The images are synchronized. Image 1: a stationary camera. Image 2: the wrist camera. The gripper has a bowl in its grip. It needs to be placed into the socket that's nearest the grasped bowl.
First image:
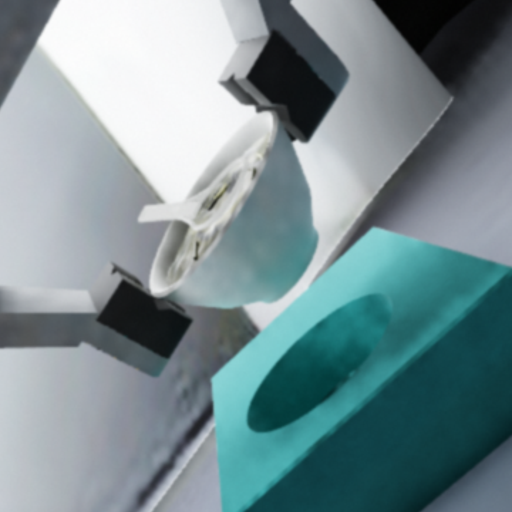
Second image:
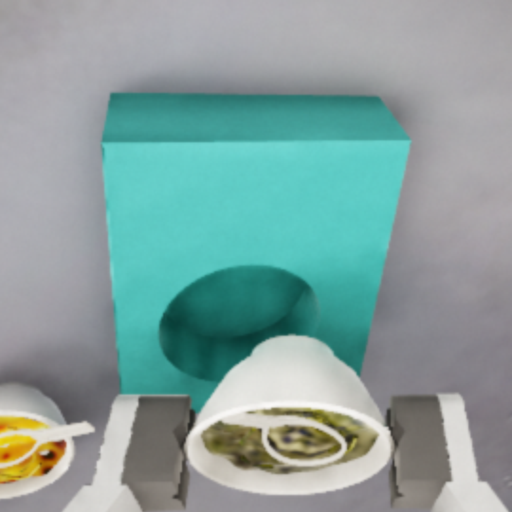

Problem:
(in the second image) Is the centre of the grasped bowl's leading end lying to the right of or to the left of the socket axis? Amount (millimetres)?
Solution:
right, 11 mm

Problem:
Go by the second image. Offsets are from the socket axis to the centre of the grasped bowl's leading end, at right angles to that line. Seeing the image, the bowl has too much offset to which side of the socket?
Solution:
The right
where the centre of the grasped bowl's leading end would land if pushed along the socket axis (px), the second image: (279, 303)
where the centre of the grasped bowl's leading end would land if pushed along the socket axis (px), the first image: (339, 324)
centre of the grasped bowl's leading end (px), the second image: (292, 358)

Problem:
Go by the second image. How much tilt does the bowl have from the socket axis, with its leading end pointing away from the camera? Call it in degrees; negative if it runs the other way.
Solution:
-8

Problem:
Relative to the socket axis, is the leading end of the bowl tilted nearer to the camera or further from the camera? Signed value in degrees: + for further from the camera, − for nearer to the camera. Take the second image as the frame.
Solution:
-8

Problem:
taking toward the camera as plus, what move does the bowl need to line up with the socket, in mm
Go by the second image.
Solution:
-5 mm

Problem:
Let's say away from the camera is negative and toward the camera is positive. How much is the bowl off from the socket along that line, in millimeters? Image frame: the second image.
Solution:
+5 mm
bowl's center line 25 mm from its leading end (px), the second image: (289, 472)
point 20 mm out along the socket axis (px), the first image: (254, 294)
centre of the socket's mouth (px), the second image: (242, 327)
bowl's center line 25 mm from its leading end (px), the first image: (193, 192)

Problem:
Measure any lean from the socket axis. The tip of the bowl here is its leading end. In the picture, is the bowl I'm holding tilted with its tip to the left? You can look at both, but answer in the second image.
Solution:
No

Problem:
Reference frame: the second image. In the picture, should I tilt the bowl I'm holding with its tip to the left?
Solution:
Yes
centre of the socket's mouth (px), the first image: (315, 360)
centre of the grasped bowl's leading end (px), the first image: (288, 265)
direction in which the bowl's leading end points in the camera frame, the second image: [-0.02, -0.64, 0.77]
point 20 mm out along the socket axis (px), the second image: (251, 391)
